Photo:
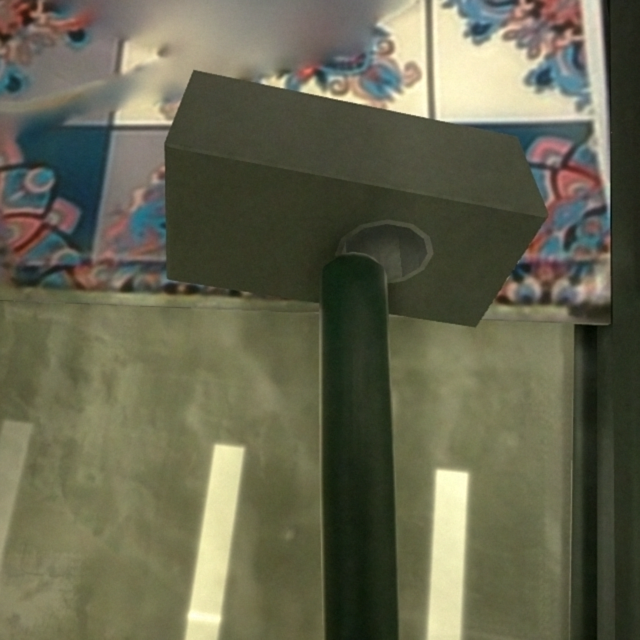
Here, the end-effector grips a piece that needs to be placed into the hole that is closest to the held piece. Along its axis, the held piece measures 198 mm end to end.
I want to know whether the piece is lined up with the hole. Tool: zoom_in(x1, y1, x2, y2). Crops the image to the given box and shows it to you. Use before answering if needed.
zoom_in(230, 180, 530, 480)
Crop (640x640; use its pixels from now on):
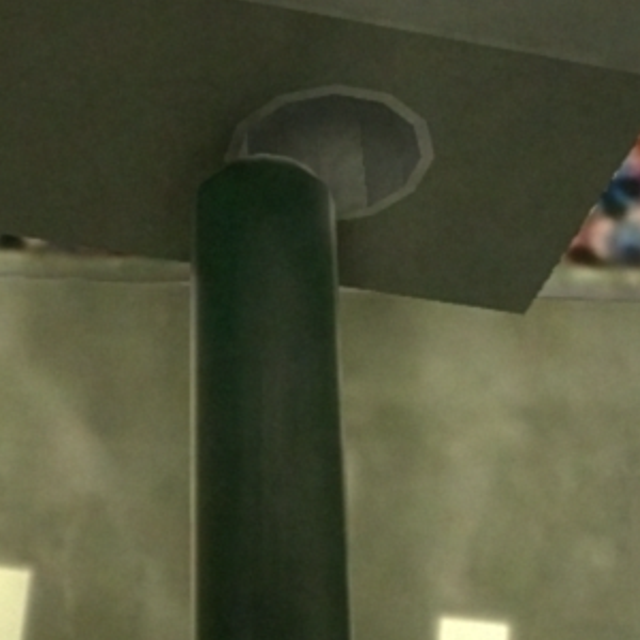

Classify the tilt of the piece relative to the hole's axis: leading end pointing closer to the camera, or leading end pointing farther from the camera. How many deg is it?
8° closer

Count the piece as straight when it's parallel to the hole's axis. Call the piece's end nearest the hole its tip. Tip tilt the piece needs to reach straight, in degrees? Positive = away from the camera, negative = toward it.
+8°

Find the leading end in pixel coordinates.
[261, 175]

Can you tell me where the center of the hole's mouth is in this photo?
[328, 157]

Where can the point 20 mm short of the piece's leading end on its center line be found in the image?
[265, 354]

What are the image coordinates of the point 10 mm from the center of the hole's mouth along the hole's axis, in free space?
[334, 231]

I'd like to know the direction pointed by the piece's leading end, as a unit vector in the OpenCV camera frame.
[0.02, -0.84, 0.54]

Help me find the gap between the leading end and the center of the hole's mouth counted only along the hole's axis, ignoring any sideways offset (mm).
1.9

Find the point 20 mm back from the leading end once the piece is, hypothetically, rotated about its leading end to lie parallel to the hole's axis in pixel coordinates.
[264, 335]

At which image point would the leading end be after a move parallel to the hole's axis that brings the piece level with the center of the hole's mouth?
[261, 161]

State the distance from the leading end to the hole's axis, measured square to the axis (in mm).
6.5
